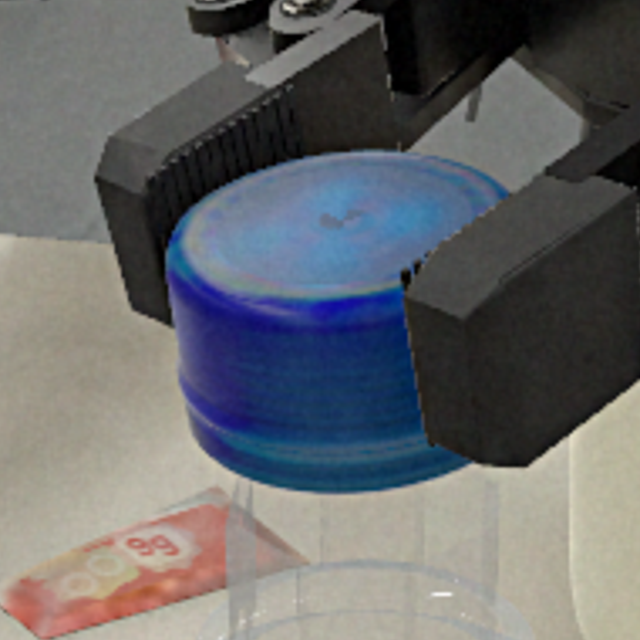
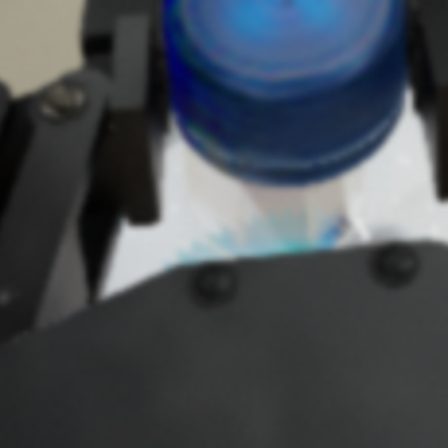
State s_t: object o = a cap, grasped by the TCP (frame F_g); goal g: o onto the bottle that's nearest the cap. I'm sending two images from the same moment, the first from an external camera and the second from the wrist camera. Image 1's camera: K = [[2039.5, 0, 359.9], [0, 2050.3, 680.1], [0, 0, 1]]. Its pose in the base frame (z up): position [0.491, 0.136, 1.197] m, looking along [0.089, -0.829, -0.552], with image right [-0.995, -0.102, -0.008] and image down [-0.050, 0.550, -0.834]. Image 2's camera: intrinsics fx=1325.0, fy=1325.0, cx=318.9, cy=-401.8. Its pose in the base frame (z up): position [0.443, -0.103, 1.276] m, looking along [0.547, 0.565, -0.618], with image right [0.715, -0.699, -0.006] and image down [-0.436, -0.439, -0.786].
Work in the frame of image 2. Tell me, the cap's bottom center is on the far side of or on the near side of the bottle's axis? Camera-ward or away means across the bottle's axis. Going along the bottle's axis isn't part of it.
near side

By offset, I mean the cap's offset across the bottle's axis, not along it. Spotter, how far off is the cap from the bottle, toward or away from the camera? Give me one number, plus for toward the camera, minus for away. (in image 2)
+1.8 mm

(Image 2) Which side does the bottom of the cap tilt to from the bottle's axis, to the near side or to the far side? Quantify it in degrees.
7° to the near side

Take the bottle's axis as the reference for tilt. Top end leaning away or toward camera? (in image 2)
away

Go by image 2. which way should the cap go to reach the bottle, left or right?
left

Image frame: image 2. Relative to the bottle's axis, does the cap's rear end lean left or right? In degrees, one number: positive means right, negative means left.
0
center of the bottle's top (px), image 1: (363, 505)
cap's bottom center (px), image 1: (362, 398)
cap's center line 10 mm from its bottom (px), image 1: (351, 298)
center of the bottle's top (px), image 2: (274, 111)
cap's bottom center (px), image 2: (288, 83)
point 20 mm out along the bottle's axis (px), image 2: (270, 25)
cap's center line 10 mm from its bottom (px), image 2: (286, 31)
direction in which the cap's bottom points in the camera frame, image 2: [0.02, 0.86, 0.52]
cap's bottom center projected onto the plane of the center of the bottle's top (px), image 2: (289, 122)
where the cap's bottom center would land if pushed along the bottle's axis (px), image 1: (362, 491)
